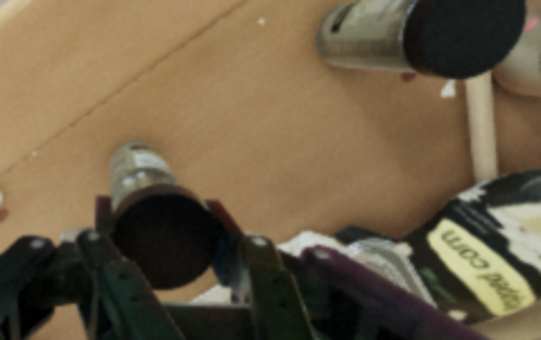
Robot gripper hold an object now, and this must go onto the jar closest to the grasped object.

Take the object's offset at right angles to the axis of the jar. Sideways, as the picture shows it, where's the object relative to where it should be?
Too far right

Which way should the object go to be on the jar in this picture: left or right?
left

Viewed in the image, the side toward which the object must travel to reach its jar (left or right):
Left

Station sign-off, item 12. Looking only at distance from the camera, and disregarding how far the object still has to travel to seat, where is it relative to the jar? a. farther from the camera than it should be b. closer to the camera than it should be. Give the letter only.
b
